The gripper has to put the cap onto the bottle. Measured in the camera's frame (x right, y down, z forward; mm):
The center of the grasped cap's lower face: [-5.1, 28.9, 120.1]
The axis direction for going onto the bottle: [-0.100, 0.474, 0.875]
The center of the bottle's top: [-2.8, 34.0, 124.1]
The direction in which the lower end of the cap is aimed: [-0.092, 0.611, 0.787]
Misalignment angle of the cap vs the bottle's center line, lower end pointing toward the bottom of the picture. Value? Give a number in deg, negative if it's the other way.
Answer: 9
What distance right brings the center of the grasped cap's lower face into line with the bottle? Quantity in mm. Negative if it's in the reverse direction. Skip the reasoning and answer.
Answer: 3.0
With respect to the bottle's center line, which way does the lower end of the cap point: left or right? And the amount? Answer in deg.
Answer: 0°
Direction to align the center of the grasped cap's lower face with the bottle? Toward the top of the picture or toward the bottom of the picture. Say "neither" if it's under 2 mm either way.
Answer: down
